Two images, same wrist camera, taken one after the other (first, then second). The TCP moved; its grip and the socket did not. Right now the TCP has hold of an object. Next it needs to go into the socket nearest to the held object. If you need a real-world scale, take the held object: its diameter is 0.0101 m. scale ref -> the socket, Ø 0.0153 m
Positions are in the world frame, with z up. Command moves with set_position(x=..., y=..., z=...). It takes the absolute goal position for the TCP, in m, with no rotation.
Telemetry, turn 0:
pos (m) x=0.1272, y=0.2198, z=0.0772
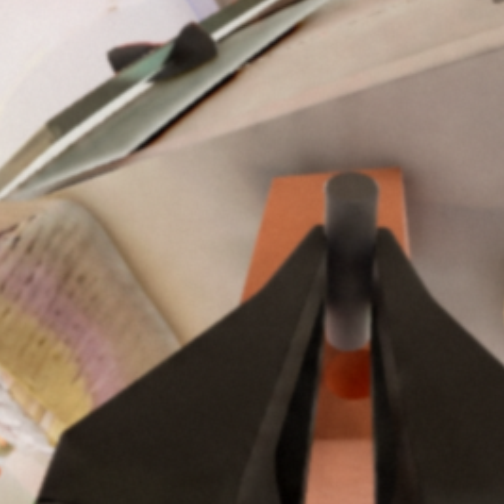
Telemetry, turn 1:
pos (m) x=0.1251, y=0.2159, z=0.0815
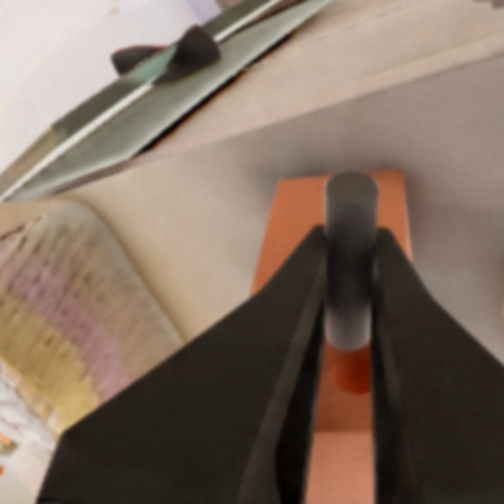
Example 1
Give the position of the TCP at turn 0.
x=0.1272, y=0.2198, z=0.0772
